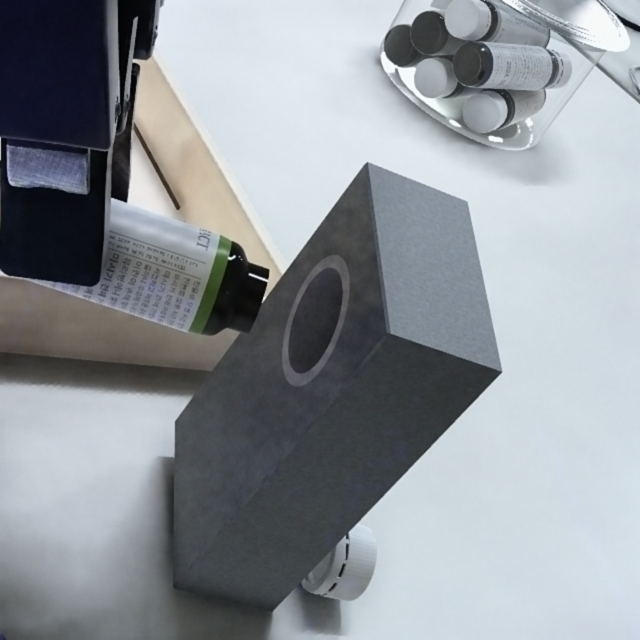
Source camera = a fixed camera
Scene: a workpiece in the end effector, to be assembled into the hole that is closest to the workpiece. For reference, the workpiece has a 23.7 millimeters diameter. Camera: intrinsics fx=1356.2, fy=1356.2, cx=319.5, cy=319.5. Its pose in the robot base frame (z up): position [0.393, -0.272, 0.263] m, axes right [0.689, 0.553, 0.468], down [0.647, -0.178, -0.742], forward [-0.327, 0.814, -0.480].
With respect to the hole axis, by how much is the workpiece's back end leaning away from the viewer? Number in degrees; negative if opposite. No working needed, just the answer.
14

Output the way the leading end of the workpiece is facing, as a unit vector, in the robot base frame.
[0.79, 0.60, 0.12]

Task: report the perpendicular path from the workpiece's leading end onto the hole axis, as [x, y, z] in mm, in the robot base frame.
[0.0, 0.0, 0.1]

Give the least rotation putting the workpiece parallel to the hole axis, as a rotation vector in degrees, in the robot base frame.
[-5, 5, 12]

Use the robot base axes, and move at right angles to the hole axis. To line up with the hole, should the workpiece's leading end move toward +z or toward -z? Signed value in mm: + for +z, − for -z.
0.1

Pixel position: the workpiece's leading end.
(257, 301)

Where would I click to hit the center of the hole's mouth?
(314, 320)

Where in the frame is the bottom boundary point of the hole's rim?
(296, 372)

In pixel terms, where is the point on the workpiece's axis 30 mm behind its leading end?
(133, 260)

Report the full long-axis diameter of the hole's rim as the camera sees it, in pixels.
111 px

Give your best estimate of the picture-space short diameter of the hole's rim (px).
43 px

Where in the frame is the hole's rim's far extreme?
(294, 313)

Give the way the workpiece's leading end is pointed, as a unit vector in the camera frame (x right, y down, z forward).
[0.93, 0.31, 0.17]

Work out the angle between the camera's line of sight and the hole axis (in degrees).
67°

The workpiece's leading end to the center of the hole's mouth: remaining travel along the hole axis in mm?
15.0 mm

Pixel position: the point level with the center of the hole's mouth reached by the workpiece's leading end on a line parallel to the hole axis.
(314, 320)
